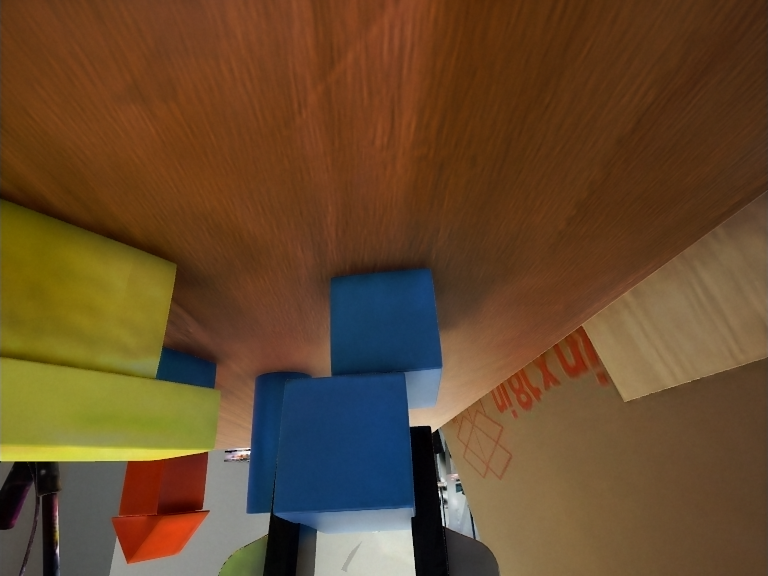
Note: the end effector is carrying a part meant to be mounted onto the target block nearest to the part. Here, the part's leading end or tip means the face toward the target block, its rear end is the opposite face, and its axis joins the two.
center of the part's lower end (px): [359, 412]
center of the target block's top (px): [393, 395]
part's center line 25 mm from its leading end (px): [359, 506]
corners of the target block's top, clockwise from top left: [328, 377], [445, 367], [436, 407], [360, 413]
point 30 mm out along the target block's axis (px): [401, 503]
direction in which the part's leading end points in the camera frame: [-0.04, -0.83, 0.56]
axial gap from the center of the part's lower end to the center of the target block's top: 5.1 mm
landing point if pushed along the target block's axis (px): [358, 395]

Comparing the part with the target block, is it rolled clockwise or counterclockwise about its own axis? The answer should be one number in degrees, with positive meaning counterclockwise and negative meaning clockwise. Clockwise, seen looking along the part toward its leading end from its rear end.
-1

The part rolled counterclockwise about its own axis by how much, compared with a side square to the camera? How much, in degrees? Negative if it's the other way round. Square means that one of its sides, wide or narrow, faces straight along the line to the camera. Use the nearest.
7

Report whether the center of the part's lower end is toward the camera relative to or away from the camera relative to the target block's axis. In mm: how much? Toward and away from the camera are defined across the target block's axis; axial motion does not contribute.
toward, 3.4 mm

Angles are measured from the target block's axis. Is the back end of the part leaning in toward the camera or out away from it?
toward

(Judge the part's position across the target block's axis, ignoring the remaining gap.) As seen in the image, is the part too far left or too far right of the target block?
Too far left

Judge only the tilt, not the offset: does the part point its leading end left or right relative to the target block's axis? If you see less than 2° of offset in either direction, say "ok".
ok

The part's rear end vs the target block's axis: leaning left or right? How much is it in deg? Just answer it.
left, 1°
